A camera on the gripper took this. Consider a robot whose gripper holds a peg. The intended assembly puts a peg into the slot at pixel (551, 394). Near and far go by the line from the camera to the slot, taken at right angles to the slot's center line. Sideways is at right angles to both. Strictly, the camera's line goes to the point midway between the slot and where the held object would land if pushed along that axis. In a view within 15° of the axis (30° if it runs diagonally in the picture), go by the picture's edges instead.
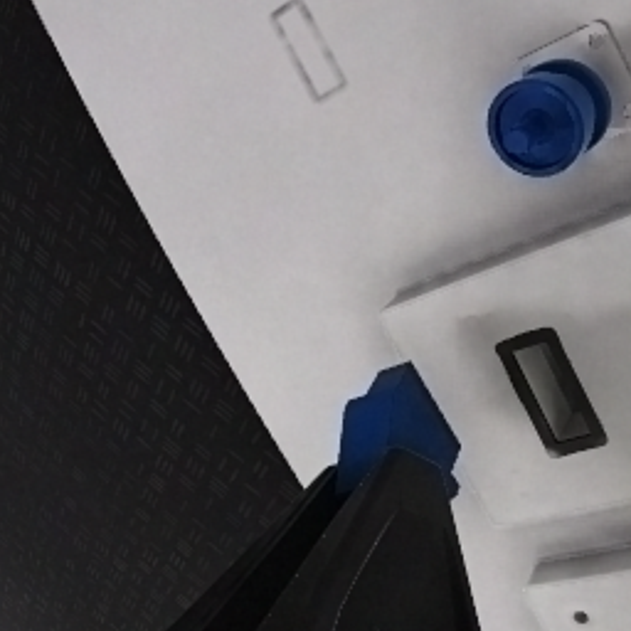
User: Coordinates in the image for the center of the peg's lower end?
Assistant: (420, 409)
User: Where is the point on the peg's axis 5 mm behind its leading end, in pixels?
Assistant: (412, 427)
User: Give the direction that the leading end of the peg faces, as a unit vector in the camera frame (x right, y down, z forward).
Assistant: [0.26, -0.51, 0.82]
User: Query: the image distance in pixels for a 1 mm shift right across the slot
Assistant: 5.7
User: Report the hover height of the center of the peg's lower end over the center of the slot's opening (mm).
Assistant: 15
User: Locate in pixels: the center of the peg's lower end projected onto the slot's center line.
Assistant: (524, 438)
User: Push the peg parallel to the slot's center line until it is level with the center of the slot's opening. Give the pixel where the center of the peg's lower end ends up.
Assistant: (454, 368)
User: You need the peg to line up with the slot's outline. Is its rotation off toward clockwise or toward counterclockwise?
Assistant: It's off toward clockwise.
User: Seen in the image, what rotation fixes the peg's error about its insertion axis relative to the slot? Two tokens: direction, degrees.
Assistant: anticlockwise 3
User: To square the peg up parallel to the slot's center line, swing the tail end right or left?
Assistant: left
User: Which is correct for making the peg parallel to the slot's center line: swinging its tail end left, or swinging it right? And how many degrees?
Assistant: 11° left
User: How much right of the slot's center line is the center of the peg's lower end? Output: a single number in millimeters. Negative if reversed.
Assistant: -17
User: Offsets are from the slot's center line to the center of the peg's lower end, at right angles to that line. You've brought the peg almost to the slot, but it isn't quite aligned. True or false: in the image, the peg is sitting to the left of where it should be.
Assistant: True
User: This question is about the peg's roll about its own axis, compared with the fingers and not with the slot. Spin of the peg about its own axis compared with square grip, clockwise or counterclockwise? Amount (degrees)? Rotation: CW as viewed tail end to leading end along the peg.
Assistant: 2° clockwise
